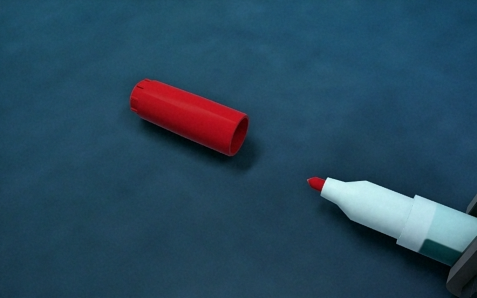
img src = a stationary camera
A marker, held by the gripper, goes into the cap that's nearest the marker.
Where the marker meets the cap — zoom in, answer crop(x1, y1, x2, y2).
crop(160, 28, 430, 298)
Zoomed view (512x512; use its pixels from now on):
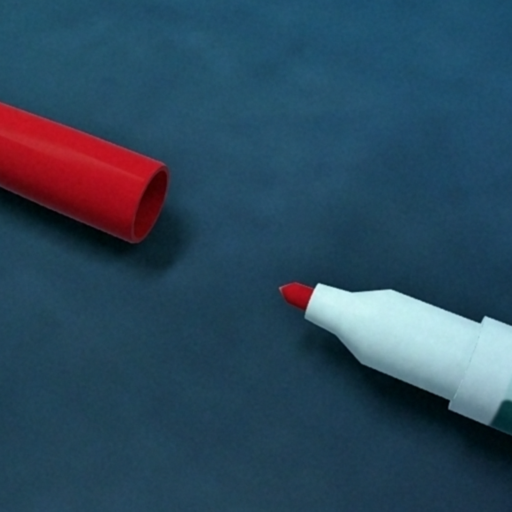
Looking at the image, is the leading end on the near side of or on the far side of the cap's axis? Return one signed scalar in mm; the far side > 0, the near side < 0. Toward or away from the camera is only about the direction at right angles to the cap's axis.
-5.6
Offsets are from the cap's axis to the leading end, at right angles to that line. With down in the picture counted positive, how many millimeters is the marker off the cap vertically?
5.5 mm
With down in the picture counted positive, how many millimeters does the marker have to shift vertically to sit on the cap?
-5.5 mm
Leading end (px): (278, 287)
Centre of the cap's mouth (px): (150, 204)
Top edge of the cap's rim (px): (164, 170)
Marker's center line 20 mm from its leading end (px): (384, 329)
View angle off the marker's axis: 81°
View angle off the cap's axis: 73°
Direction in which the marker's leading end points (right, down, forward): [-0.88, -0.35, 0.31]
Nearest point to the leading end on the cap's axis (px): (293, 261)
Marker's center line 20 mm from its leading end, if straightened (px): (384, 331)
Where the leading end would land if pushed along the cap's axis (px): (132, 227)
